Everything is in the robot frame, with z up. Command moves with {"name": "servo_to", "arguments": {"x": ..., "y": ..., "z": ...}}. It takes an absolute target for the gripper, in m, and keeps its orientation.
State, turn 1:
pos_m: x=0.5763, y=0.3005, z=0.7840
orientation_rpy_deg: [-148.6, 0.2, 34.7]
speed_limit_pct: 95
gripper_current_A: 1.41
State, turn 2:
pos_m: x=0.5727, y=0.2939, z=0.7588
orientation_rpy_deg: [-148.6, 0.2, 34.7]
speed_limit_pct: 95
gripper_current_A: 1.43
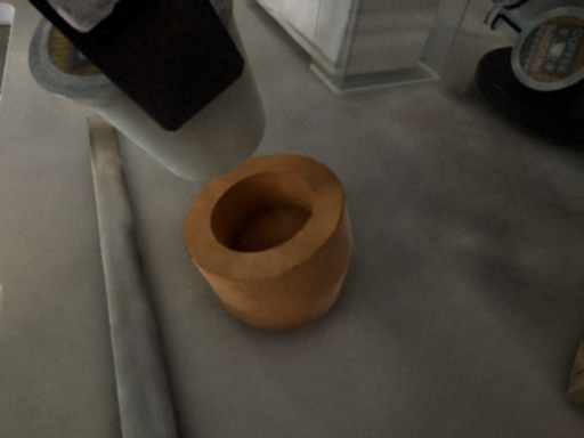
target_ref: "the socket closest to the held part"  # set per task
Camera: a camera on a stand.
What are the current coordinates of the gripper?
x=0.5727, y=0.2939, z=0.7588
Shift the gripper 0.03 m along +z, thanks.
{"name": "servo_to", "arguments": {"x": 0.5727, "y": 0.2939, "z": 0.7888}}
